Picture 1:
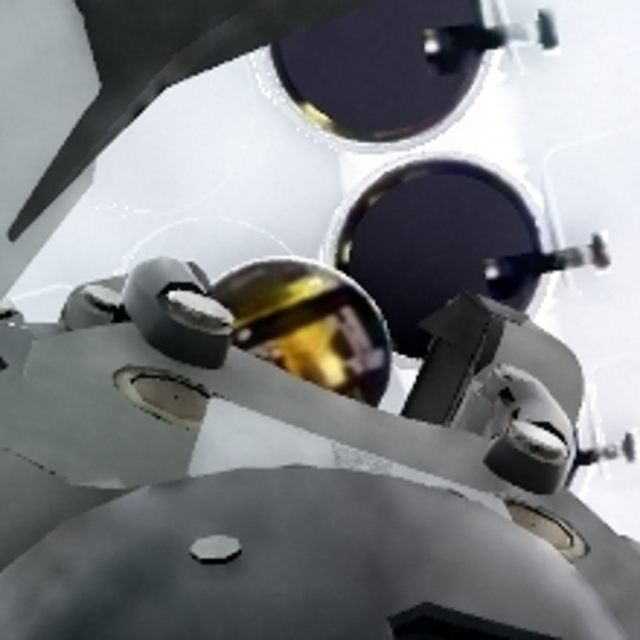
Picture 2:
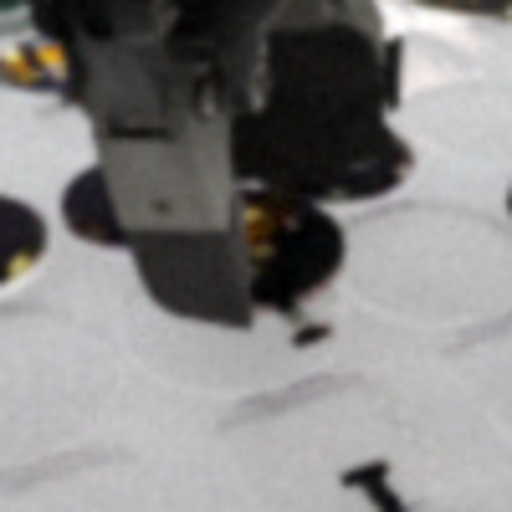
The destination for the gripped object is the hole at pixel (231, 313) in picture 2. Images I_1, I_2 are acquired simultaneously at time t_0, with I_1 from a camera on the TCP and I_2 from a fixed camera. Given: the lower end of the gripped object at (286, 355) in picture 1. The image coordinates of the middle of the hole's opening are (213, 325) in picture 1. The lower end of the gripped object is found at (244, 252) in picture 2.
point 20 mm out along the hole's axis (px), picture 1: (196, 360)
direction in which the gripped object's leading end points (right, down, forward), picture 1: [0.11, -0.23, 0.97]
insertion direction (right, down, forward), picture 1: [0.08, -0.21, 0.97]
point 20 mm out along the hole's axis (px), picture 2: (229, 237)
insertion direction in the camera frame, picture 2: [-0.03, 0.85, 0.52]
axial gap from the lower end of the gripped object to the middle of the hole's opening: 4.0 mm
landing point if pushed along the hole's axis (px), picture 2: (245, 266)
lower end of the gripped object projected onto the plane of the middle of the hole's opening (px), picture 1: (288, 348)
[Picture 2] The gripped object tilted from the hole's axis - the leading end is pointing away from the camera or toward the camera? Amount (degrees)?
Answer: away, 1 degree
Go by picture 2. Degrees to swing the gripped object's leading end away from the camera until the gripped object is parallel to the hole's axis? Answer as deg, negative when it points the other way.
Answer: -1
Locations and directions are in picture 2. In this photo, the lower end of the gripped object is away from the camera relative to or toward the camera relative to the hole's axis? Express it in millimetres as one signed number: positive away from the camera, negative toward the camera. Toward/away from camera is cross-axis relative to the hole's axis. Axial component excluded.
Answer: 17.2
